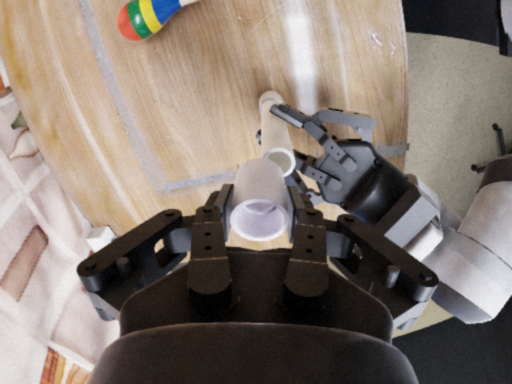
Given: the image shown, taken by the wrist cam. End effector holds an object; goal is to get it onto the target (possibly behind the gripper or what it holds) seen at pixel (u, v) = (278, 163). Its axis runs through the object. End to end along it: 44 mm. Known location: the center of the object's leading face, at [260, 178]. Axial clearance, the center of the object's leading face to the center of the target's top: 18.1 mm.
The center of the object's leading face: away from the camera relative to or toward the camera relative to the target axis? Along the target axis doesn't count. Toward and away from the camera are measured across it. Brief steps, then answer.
Leading end at [260, 178], target at [278, 163]
Gap along the axis ≈ 18.1 mm
Pushed straight on, it lands at [260, 165]
Its miss has a component of 1.6 px away from the camera
Scale that way ≈ 1.13 px/mm
Offset = 1.6 / 1.13 = 1.4 mm
Final answer: Away

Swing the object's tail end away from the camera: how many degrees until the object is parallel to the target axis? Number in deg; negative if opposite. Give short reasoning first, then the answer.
If it were straight, the object would be seen about 33° from end-on
It's seen about 34° from end-on
Its tail end leans 34 - 33 = 1° away from the camera, so its leading end points toward the camera
Final answer: -1
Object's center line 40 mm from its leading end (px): [259, 217]
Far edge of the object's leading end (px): [261, 197]
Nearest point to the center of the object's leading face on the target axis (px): [279, 176]
